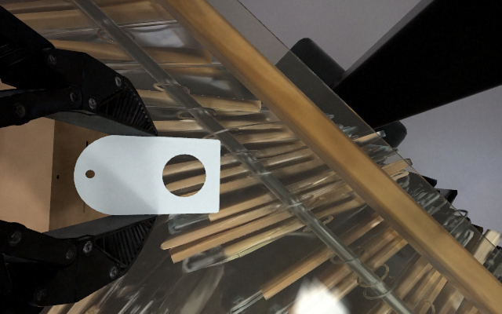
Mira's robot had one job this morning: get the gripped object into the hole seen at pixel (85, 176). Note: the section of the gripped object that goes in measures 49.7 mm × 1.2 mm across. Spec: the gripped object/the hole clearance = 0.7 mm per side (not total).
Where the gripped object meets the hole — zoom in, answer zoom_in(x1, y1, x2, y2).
zoom_in(0, 10, 290, 300)
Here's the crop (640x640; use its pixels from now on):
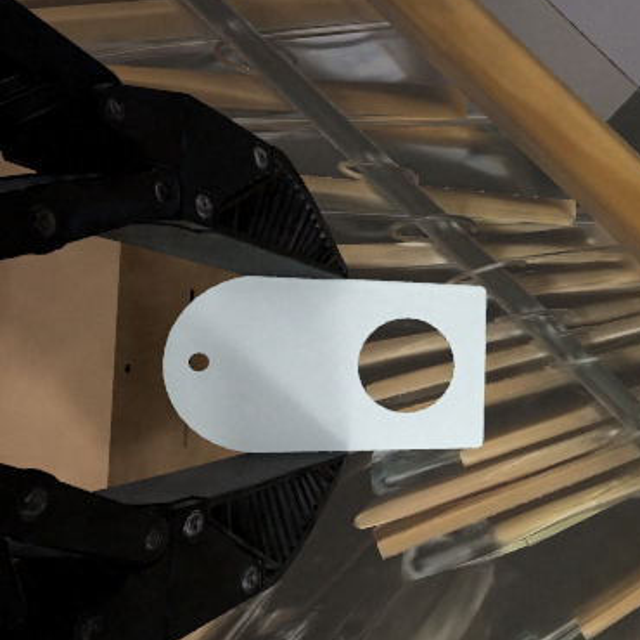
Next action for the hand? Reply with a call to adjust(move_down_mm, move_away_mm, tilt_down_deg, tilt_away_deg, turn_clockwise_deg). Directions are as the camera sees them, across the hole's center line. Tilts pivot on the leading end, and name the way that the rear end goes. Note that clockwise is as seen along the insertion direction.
adjust(1.9, 32.7, 0, -13, 0)
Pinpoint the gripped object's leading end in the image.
[163, 361]
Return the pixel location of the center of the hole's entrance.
[188, 368]
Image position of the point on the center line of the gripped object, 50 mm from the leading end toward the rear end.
[355, 364]
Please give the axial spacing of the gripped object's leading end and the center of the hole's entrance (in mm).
8.7 mm
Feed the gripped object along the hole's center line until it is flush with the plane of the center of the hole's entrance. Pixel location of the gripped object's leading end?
[130, 361]
